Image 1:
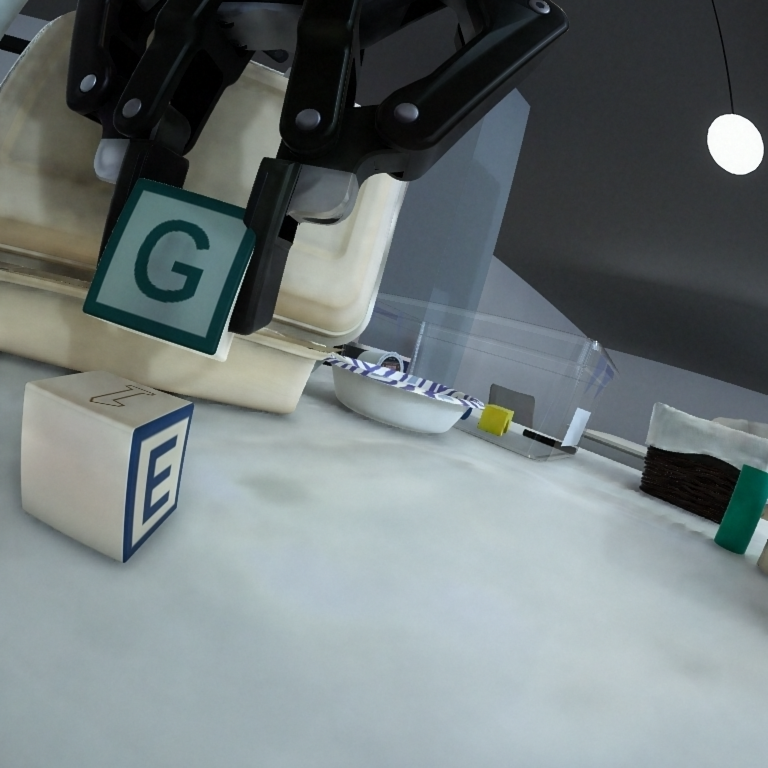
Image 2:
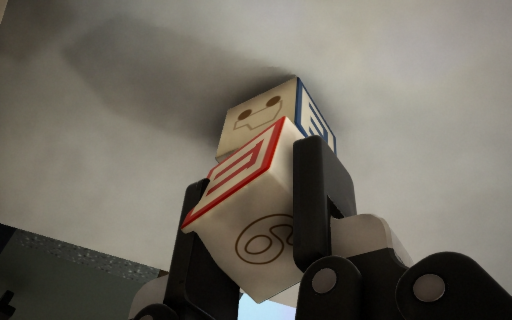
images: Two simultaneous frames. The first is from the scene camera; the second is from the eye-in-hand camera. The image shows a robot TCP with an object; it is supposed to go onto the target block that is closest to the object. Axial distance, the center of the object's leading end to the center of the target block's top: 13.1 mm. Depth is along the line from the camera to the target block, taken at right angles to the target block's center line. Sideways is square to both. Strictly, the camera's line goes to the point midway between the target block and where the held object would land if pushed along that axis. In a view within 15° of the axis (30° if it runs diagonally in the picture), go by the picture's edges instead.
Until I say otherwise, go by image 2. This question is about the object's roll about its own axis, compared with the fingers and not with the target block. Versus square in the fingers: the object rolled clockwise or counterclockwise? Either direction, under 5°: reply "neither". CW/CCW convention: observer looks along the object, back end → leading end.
counterclockwise

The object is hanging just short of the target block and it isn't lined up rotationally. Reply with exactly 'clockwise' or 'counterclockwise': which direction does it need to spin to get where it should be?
clockwise

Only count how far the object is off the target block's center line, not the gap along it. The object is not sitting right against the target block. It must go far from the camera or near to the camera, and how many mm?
Far from the camera, by 8.8 mm.

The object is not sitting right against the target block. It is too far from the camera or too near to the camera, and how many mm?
Too near to the camera, by 8.8 mm.

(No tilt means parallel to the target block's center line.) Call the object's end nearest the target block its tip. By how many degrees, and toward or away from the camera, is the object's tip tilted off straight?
8 degrees, away from the camera.

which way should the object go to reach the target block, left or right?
left

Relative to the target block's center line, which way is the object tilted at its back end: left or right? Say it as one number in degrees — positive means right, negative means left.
-5

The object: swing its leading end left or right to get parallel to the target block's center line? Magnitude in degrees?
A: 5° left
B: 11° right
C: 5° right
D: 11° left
A

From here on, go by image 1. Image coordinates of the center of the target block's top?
(114, 393)

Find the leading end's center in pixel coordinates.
(160, 340)

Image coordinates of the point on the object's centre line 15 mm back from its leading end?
(182, 278)

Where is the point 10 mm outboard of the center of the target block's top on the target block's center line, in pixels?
(122, 348)

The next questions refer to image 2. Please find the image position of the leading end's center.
(279, 179)

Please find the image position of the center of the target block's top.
(277, 174)

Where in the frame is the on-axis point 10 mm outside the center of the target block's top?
(275, 195)

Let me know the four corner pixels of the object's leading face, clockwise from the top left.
(209, 169), (285, 113), (352, 189), (274, 237)

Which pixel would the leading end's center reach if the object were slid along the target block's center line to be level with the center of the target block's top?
(281, 153)

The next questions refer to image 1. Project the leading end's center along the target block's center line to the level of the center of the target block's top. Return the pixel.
(148, 396)

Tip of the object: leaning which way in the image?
Left

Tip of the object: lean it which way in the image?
Right
